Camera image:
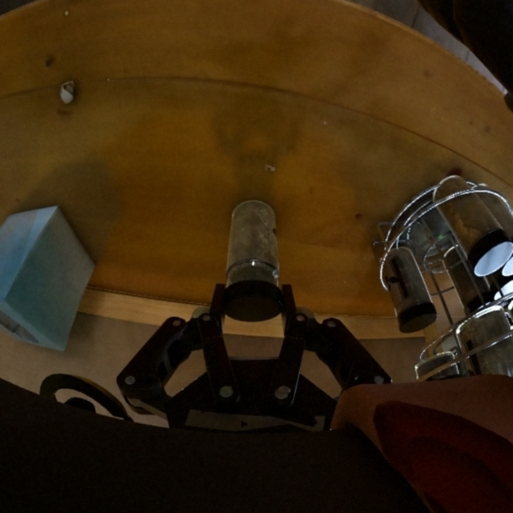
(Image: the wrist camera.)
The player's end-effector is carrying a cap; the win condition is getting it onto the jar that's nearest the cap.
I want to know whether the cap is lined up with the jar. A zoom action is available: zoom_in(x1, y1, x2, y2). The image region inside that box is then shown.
zoom_in(180, 240, 290, 350)
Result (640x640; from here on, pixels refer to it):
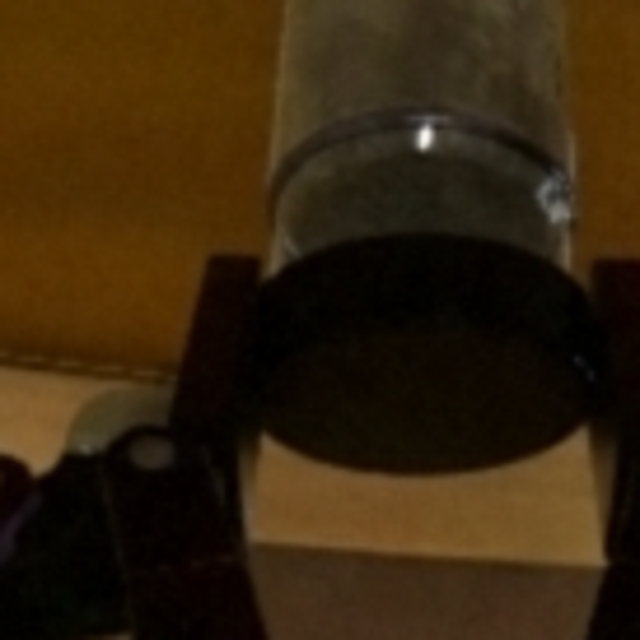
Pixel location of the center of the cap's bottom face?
(420, 323)
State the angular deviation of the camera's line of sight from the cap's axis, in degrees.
60.6°
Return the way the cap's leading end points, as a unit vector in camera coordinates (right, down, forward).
[-0.02, -0.79, 0.61]
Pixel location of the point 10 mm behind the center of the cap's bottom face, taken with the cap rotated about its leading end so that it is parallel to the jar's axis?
(419, 389)
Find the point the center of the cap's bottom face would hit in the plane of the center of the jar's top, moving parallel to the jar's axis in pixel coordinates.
(420, 275)
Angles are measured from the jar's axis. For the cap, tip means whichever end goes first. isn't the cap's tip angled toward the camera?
yes
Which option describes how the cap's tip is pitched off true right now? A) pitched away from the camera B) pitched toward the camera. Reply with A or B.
B
